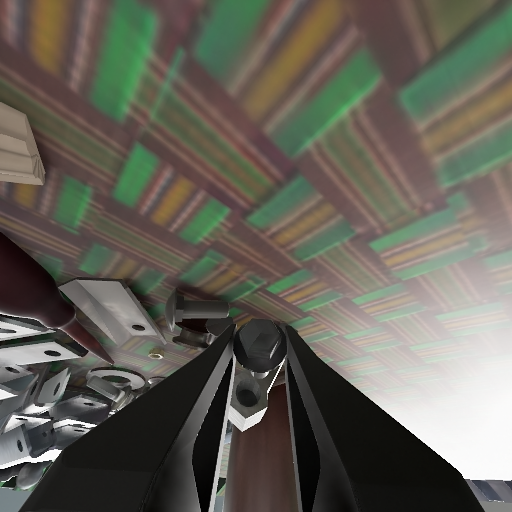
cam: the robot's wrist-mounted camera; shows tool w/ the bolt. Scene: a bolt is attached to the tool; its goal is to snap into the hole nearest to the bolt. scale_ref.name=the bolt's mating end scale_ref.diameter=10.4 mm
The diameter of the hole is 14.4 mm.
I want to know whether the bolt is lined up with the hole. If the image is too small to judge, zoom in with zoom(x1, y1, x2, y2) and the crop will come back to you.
zoom(200, 320, 310, 430)
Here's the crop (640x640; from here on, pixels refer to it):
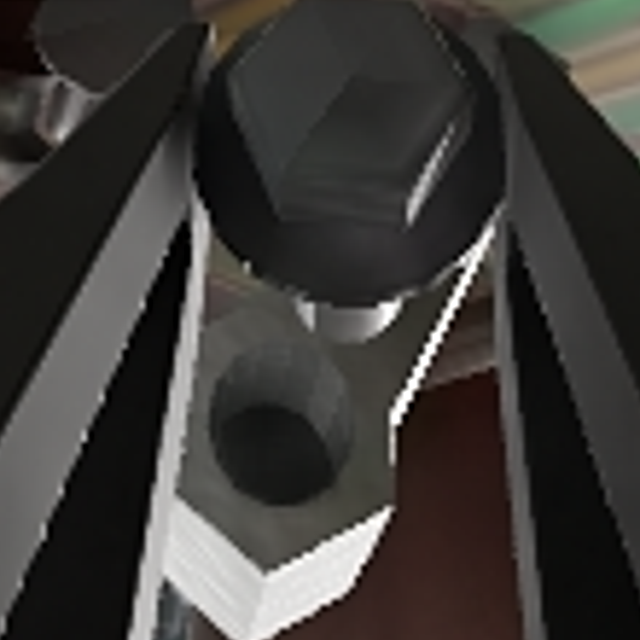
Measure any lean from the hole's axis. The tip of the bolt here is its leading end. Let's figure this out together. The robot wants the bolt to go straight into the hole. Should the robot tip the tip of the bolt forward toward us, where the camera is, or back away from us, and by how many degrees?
Back away from us, 2 degrees.
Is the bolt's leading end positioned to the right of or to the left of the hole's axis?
Right
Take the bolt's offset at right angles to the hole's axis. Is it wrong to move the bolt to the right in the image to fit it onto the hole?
Yes
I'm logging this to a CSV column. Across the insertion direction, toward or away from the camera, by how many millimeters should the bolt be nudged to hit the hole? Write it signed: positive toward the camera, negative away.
7.7
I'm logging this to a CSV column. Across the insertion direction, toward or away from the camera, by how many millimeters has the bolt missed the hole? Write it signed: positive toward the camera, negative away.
-7.7
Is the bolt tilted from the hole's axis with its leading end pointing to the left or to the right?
Right
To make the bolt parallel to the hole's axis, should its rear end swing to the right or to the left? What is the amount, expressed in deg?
Right, 6 degrees
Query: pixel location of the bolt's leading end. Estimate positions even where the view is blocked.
(346, 287)
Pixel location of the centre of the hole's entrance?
(281, 419)
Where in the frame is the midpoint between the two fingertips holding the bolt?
(352, 85)
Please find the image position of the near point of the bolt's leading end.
(331, 345)
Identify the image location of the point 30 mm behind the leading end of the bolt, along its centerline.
(350, 119)
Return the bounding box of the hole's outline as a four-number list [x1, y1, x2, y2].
[208, 339, 354, 506]
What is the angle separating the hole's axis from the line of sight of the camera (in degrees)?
15 degrees
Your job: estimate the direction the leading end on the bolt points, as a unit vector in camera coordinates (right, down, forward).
[0.00, 0.76, 0.64]
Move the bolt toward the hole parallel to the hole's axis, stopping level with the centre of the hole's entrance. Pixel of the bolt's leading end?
(329, 345)
